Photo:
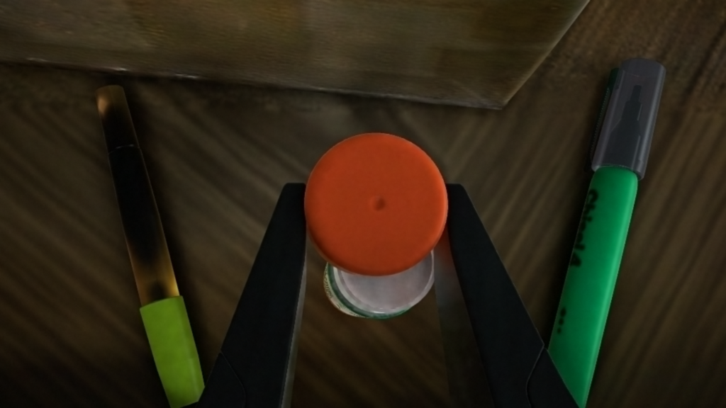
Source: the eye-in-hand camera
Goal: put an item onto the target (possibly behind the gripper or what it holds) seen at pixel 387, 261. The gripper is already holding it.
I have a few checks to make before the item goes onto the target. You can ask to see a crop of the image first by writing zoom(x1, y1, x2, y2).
zoom(250, 70, 570, 390)
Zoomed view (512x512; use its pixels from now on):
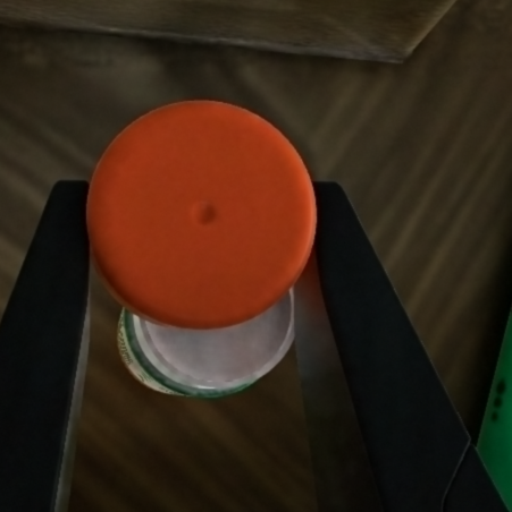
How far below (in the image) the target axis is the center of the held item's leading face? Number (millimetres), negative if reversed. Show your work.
Leading end at (187, 229), target at (219, 305)
Gap along the axis ≈ 13.7 mm
Pushed straight on, it lands at (179, 242)
Its miss has a component of 63.1 px up in the image
Scale that way ≈ 7.06 px/mm
Offset = 63.1 / 7.06 = 8.9 mm
Answer: -8.9
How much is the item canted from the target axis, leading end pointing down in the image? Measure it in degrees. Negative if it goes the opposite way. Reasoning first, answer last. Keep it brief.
Leading end at (187, 229)
20 mm back along its center line: (200, 215)
If it were straight, that would be at (200, 204)
The difference has a component of 10.7 px down in the image
At about 8.84 px/mm, that's 10.7 / 8.84 = 1.2 mm
Its rear end leans asin(1.2 / 20) = 3° that way, so its leading end points up in the image
Answer: -3
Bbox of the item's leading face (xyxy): [87, 131, 285, 328]
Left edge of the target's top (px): (137, 305)
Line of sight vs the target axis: 7°
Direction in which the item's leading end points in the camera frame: [-0.07, 0.09, 0.99]
